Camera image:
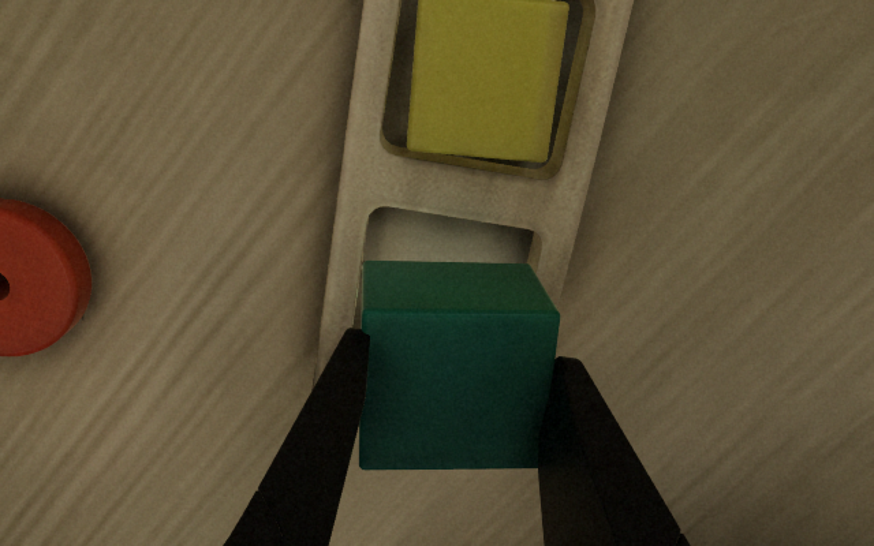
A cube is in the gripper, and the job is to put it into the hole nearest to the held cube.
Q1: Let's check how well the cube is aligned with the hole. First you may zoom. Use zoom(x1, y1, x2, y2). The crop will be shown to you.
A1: zoom(250, 70, 590, 410)
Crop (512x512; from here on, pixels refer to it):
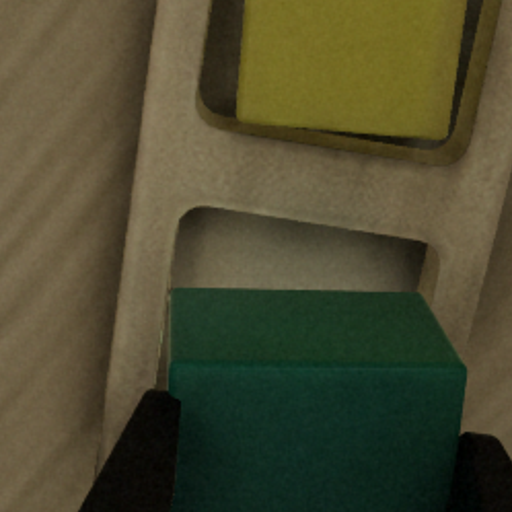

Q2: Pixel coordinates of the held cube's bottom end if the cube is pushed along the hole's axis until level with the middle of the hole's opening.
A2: (286, 345)

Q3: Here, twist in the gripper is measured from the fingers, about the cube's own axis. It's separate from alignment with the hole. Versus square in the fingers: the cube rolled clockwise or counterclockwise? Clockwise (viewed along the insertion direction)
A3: Counterclockwise

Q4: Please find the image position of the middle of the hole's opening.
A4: (290, 345)

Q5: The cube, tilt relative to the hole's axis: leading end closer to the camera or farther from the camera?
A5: Closer

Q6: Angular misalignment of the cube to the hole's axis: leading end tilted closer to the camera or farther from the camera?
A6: Closer

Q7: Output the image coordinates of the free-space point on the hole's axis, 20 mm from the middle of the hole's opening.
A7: (295, 399)

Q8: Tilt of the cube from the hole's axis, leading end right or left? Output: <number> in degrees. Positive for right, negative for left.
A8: -4

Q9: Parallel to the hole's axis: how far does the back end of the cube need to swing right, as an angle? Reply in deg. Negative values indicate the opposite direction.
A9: -4

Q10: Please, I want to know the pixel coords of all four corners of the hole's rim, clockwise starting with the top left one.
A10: (179, 201), (445, 244), (391, 477), (143, 441)

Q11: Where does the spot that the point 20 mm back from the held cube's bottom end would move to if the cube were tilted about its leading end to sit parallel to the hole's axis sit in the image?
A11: (296, 465)

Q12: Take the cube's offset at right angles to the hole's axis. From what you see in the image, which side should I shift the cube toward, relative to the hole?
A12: The right

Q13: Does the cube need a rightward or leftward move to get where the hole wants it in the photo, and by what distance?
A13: Rightward, 0.6 mm

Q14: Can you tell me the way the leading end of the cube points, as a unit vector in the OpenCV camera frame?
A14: [-0.09, -0.36, 0.93]

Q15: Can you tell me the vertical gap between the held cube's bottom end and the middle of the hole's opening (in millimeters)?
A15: 19.3 mm

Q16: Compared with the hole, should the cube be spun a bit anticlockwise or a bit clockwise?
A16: clockwise

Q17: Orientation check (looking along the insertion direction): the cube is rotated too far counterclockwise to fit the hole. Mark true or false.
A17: True

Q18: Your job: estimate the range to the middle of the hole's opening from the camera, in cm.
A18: 16.6 cm

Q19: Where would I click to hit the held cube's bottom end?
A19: (290, 396)
